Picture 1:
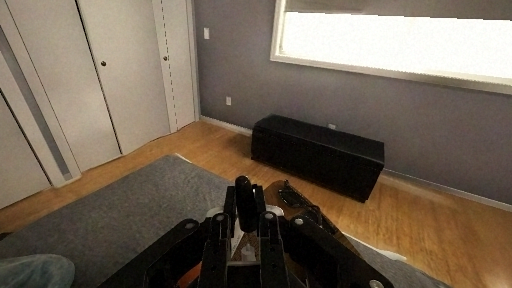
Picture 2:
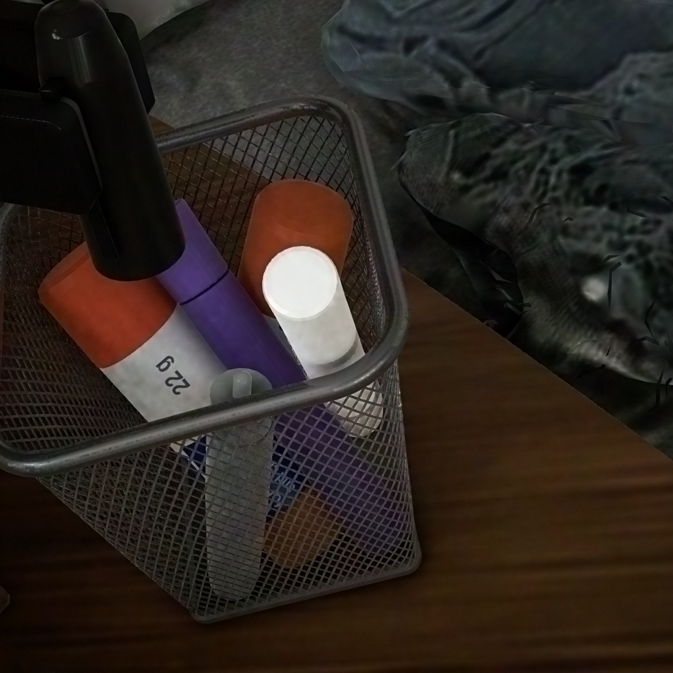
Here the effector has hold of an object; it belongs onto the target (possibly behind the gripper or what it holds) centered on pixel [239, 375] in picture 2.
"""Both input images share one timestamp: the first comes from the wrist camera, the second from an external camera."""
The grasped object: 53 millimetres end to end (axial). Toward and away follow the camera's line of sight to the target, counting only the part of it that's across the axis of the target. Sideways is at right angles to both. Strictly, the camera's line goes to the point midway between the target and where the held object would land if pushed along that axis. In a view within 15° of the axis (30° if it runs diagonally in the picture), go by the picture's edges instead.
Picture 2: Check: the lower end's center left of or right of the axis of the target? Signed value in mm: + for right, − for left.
-6.7
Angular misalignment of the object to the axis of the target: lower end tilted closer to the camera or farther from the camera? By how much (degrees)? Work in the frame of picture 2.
closer, 2 degrees
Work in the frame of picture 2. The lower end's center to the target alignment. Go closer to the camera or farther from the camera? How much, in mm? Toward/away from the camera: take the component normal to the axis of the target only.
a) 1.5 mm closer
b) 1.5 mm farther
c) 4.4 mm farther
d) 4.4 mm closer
d
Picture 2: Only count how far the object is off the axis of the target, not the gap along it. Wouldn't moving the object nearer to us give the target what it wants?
Yes
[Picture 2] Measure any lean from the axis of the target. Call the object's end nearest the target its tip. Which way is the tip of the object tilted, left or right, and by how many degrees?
Left, 9 degrees
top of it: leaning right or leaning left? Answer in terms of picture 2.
right
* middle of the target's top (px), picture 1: [247, 244]
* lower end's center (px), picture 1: [249, 224]
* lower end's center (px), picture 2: [139, 251]
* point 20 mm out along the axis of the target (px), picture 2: [210, 315]
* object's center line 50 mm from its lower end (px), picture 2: [68, 20]
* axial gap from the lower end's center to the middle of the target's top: 40.1 mm
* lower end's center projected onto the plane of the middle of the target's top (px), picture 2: [206, 376]
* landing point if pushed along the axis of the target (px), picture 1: [249, 251]
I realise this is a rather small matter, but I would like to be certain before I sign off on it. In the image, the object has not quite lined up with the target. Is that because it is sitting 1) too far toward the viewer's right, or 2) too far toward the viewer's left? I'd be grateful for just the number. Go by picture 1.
1
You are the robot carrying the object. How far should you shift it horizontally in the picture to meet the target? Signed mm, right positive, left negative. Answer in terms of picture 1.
-1.4 mm
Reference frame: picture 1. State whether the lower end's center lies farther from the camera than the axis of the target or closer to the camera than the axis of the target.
closer
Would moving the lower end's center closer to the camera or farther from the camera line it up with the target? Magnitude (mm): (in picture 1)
farther, 7.8 mm
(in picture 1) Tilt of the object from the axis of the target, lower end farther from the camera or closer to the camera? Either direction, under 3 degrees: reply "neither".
closer
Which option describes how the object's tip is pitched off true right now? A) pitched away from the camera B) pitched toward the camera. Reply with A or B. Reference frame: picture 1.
B
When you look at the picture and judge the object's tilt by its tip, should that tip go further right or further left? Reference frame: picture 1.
The tip should go further left.
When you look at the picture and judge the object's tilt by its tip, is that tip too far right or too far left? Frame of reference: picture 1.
The tip is too far right.
